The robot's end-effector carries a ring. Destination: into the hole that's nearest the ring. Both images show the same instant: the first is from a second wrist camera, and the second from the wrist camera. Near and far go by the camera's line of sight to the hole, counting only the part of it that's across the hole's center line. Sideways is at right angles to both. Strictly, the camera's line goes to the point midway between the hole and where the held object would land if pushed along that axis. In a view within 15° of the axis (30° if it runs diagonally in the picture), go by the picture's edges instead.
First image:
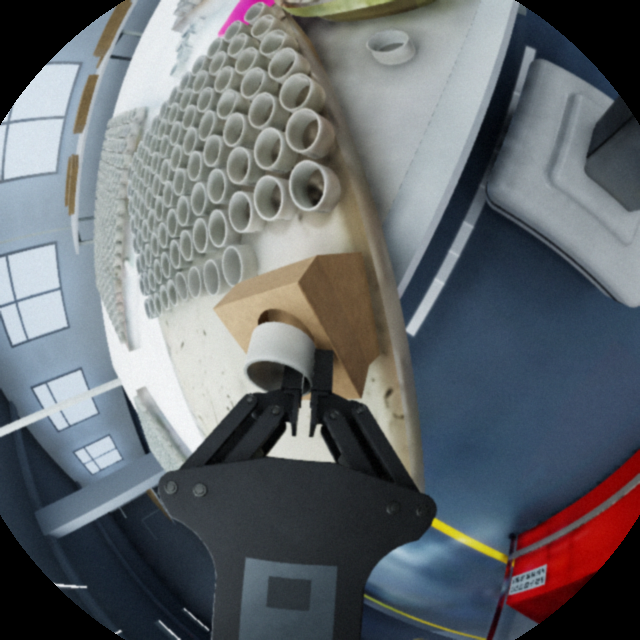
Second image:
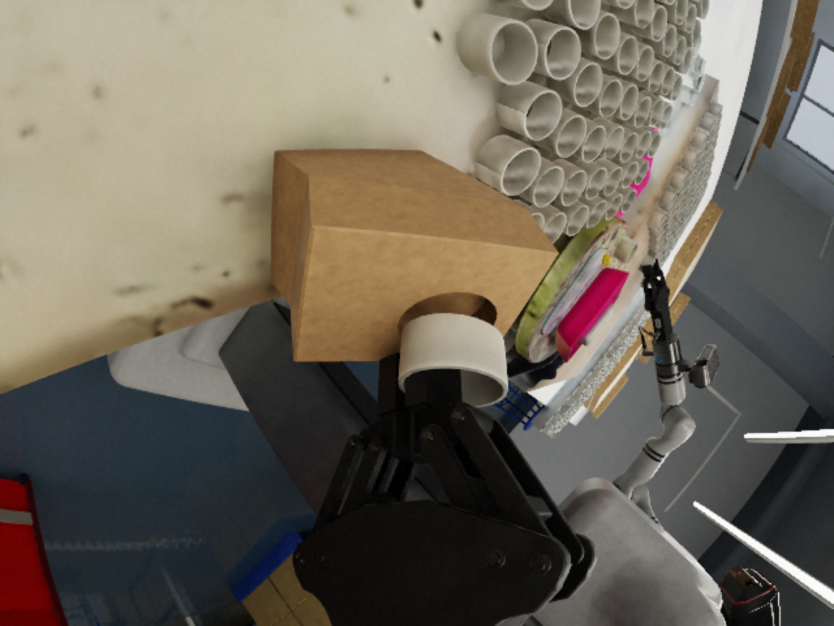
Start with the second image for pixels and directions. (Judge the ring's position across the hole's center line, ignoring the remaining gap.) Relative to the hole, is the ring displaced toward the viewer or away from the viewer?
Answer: Away from the viewer
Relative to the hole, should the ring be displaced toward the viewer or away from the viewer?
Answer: Toward the viewer
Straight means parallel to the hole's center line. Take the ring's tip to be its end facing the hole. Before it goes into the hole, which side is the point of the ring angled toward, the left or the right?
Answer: It's angled toward the right.
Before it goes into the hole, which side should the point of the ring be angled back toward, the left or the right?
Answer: It should be angled back toward the left.
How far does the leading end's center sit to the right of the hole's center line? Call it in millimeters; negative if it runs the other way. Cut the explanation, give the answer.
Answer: 0
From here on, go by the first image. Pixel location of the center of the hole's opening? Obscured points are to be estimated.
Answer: [286, 339]
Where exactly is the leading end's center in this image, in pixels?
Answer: [284, 345]
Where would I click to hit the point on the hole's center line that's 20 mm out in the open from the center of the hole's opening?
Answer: [269, 370]
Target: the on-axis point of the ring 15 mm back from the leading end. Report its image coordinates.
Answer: [279, 375]
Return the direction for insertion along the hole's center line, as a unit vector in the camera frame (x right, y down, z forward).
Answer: [0.29, -0.62, 0.73]
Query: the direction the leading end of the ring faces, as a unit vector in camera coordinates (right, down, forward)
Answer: [0.05, -0.76, 0.65]
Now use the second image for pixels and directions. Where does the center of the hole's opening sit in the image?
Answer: [449, 323]
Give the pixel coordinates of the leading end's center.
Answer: [453, 339]
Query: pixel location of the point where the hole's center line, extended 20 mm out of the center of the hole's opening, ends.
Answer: [468, 373]
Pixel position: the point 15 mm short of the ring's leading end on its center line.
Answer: [454, 381]
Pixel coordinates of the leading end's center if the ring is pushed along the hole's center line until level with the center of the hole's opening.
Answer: [449, 326]
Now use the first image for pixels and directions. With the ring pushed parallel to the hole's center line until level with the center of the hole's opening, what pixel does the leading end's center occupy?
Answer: [289, 337]
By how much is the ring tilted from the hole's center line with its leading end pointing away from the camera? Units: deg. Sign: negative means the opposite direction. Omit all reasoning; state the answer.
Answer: -3
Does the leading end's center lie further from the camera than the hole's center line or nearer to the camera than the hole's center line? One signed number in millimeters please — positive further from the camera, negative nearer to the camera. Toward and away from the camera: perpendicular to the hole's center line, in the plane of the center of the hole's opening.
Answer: -2
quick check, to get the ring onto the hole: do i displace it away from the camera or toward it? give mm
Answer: away from the camera, 2 mm
